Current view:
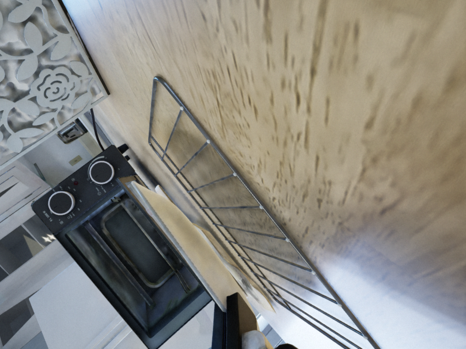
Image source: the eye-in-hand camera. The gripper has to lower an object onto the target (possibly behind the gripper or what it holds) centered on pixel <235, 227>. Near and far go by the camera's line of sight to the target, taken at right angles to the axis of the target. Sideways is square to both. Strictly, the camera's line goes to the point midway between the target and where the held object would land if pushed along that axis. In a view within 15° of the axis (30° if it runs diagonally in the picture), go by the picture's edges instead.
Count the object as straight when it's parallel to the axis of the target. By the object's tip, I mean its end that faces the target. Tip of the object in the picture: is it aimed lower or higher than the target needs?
lower
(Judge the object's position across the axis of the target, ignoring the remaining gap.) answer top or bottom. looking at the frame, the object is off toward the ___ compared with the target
bottom
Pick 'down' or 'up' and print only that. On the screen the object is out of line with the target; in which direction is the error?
down
